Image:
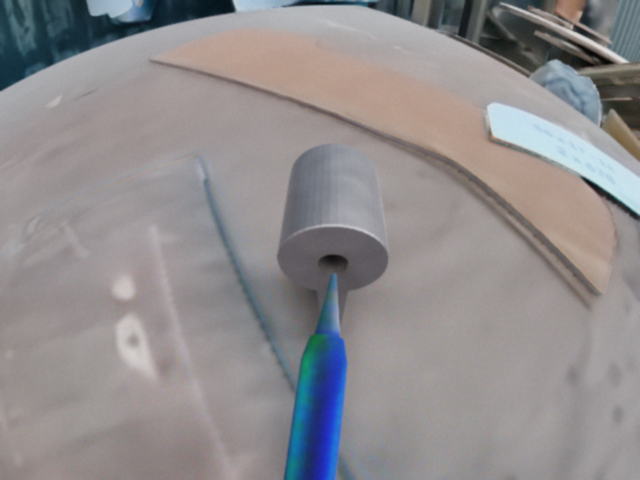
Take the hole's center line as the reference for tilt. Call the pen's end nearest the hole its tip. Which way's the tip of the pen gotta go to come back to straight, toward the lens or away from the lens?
Away
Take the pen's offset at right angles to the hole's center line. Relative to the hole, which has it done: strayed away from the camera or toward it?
away
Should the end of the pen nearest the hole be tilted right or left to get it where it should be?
left
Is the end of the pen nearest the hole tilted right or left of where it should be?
right
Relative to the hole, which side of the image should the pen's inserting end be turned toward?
Left
